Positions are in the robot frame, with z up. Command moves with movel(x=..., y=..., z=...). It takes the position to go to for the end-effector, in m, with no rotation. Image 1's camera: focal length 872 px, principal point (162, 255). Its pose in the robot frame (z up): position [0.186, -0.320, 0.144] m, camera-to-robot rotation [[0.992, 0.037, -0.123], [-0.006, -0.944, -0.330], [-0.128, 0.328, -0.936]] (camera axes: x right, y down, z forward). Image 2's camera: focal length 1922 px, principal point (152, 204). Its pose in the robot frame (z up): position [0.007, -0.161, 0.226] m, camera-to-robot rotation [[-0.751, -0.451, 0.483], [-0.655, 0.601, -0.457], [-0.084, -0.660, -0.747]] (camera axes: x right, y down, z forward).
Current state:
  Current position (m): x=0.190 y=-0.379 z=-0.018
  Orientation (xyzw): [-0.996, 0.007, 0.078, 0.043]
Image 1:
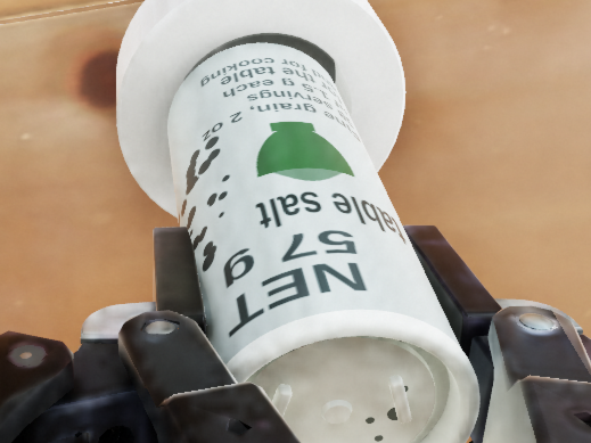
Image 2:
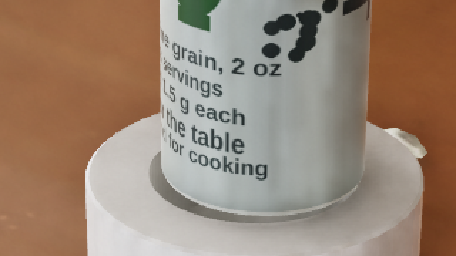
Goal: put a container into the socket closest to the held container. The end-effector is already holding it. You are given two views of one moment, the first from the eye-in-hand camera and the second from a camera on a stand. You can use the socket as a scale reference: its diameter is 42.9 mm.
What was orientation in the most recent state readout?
[-0.996, 0.007, 0.078, 0.043]
